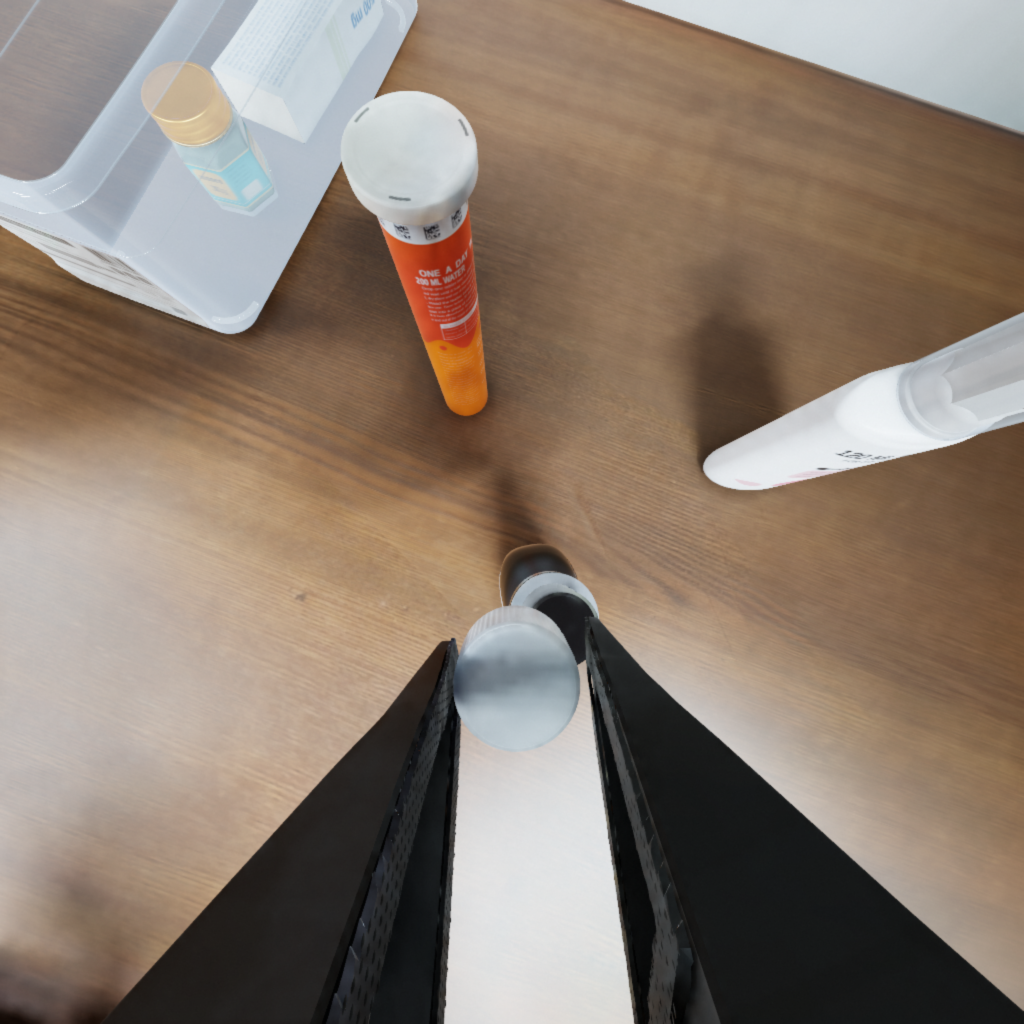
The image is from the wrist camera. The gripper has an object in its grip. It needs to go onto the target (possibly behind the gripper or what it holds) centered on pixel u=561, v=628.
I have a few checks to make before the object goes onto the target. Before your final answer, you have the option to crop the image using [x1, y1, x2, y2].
[400, 520, 660, 780]
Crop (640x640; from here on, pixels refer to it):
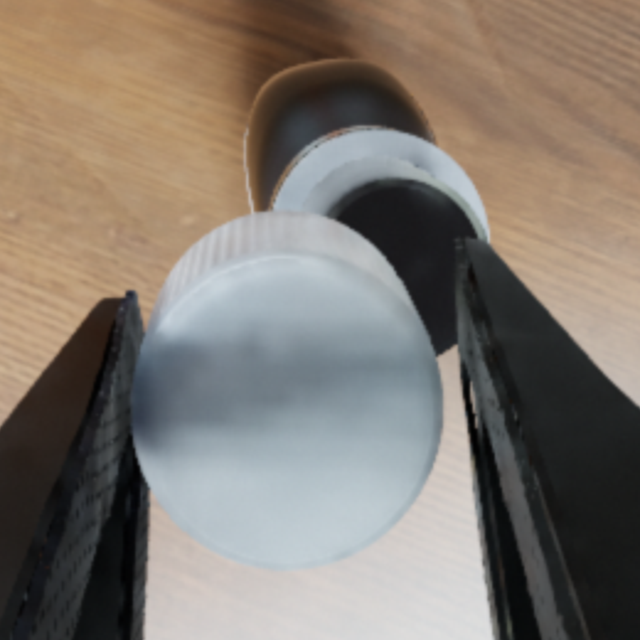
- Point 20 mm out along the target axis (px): [434, 311]
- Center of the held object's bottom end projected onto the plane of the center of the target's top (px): [281, 337]
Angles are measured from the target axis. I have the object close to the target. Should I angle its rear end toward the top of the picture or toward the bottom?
Top
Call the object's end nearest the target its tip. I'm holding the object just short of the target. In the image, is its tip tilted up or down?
Up
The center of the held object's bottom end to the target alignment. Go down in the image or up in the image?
Up
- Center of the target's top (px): [398, 266]
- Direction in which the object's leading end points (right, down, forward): [-0.02, 0.04, 1.00]
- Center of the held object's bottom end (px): [282, 345]
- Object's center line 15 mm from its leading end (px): [287, 407]
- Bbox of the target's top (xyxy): [303, 170, 492, 364]
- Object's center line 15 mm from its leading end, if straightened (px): [288, 394]
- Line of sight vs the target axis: 15°
